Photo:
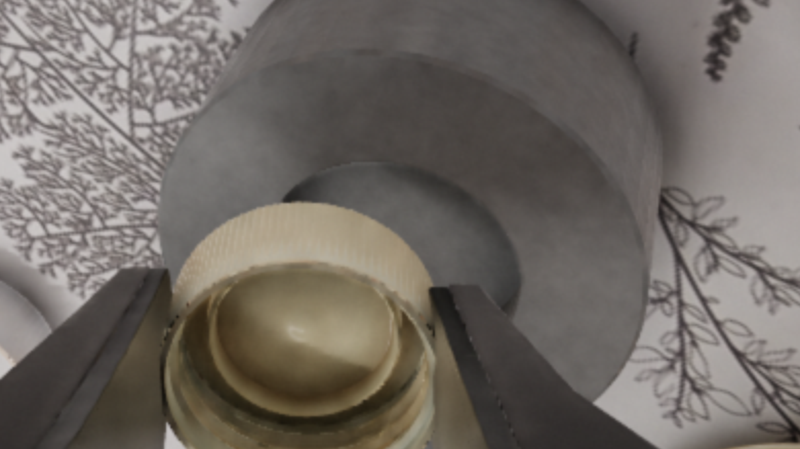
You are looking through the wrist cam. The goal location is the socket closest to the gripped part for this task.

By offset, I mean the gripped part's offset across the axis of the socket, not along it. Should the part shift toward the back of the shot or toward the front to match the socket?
Toward the back
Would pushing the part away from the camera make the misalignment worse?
No
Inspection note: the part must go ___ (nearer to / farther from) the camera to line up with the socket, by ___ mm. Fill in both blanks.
Farther from, 5 mm
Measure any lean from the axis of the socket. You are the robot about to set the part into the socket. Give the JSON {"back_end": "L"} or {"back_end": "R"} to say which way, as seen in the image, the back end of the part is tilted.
{"back_end": "R"}
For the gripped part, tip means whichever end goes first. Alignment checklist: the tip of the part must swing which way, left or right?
right
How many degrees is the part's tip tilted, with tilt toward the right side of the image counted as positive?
-11°
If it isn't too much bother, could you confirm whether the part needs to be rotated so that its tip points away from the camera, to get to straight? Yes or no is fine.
No
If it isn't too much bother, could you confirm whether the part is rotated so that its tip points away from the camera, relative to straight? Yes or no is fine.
Yes
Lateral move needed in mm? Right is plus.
7 mm
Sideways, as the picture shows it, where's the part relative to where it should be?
Too far left
